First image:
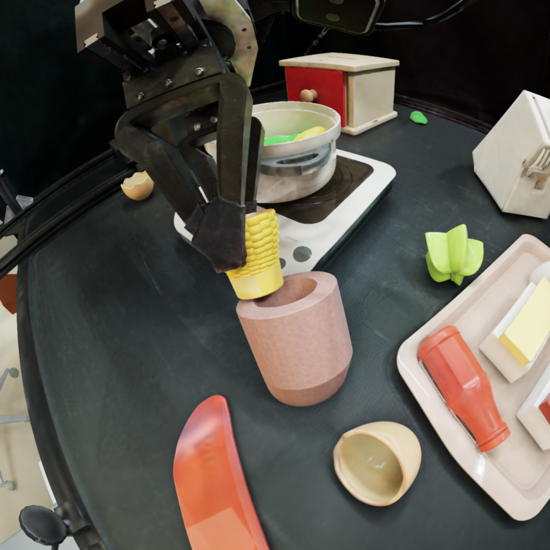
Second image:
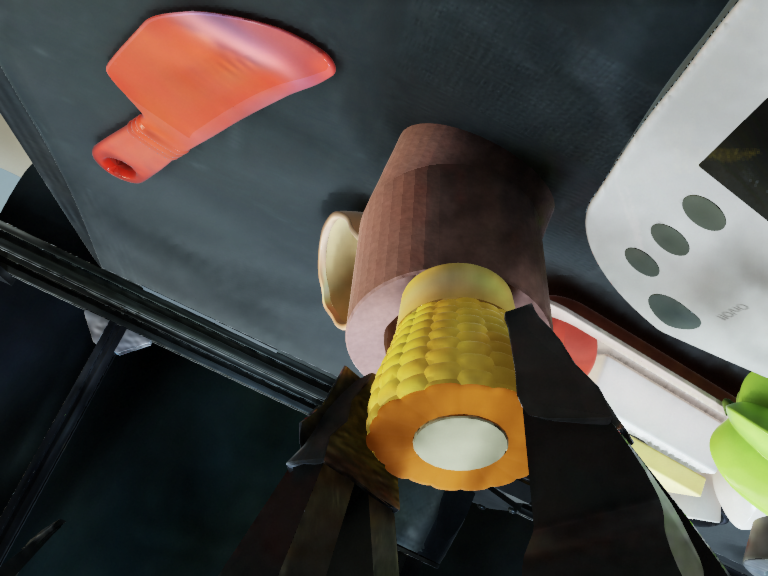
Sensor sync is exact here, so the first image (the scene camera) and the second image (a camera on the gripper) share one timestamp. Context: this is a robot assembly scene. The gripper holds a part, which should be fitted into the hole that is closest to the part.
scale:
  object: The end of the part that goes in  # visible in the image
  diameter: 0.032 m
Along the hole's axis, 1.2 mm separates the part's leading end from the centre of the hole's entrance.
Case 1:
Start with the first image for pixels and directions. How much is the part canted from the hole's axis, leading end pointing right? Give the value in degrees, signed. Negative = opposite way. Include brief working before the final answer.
Leading end at (260, 289)
20 mm back along its center line: (249, 254)
If it were straight, that would be at (248, 254)
The difference has a component of 0.6 px right
At about 1.93 px/mm, that's 0.6 / 1.93 = 0.3 mm
Its rear end leans asin(0.3 / 20) = 1° that way, so its leading end points left
Answer: -1
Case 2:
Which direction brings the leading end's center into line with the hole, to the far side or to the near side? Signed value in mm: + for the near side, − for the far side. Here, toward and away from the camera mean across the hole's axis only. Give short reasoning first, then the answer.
The first image: leading end at (260, 289), hole at (285, 291)
The second image: leading end at (456, 301), hole at (448, 345)
Let g be the gap along the axis, d the offset away from the first image's camera, and s the offset to the right in the first image
s ≈ -11.7 mm
In the first image it looks 5.1 mm out along the axis: 0.94 g + 0.34 d + 0.02 s = 5.1
In the second image it looks 1.8 mm across the axis (right is positive): 0.77 d + 0.64 s = 1.8
Solving: g = 1.3 mm, d = 12.1 mm
Answer: 12.1
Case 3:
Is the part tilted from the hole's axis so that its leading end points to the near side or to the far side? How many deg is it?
0°
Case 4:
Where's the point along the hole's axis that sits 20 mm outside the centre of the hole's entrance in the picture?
(273, 253)
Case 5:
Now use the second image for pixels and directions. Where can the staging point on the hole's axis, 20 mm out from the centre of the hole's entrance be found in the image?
(448, 410)
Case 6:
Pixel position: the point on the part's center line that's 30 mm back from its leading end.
(459, 405)
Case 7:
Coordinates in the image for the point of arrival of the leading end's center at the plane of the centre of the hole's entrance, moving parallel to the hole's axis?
(456, 298)
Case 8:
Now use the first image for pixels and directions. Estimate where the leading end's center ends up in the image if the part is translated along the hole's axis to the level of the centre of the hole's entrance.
(261, 291)
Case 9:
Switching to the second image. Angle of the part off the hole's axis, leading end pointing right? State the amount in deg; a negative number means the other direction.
-1
